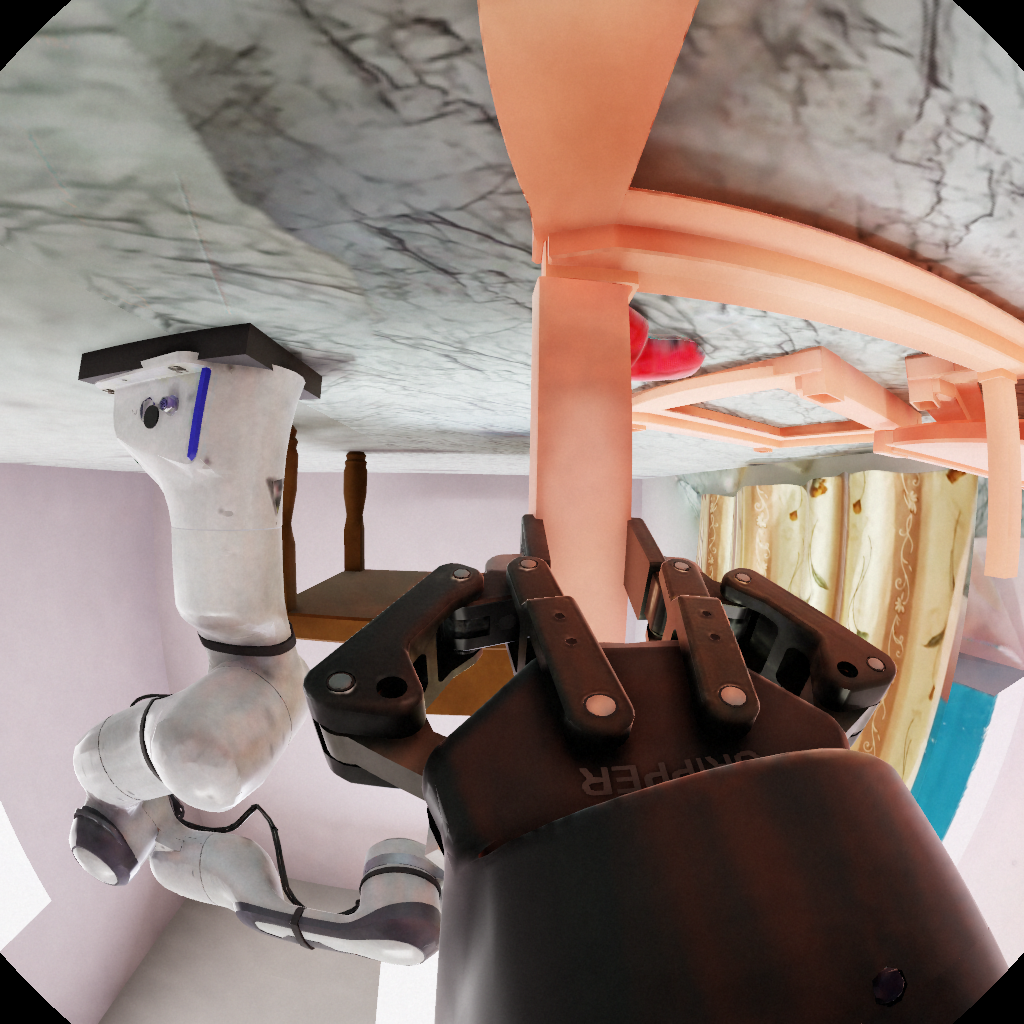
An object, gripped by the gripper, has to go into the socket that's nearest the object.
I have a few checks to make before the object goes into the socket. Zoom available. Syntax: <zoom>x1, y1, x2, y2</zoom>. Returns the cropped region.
<zoom>270, 180, 790, 700</zoom>
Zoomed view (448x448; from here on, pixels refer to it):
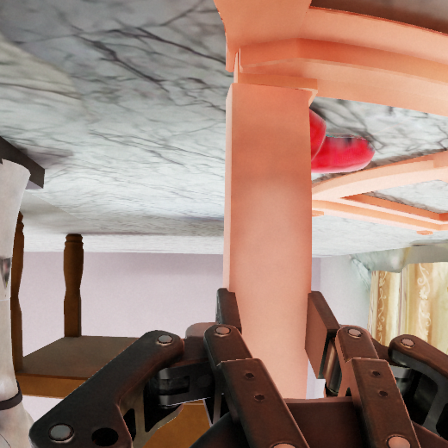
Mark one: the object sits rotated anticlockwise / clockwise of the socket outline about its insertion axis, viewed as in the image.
clockwise
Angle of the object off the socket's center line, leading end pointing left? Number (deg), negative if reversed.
0
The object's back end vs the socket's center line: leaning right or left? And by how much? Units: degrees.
0°
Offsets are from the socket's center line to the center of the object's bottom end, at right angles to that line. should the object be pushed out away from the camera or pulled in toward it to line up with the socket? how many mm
pushed out away from the camera, 14 mm
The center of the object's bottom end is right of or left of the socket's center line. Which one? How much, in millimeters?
Left, 4 mm
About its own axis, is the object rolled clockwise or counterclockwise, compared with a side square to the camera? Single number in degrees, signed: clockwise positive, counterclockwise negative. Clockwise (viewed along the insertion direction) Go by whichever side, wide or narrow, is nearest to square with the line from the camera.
13
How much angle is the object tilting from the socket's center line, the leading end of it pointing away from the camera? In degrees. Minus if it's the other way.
1
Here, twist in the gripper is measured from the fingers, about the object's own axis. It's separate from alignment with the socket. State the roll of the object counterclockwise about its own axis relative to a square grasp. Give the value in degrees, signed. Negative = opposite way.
-3
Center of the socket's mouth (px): (274,96)
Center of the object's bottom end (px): (266,95)
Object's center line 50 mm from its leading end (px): (267,197)
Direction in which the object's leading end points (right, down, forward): [0.02, -1.00, -0.01]
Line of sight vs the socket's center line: 64°
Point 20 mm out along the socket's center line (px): (275,131)
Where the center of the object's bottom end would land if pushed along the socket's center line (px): (266,83)
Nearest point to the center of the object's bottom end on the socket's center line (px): (275,107)
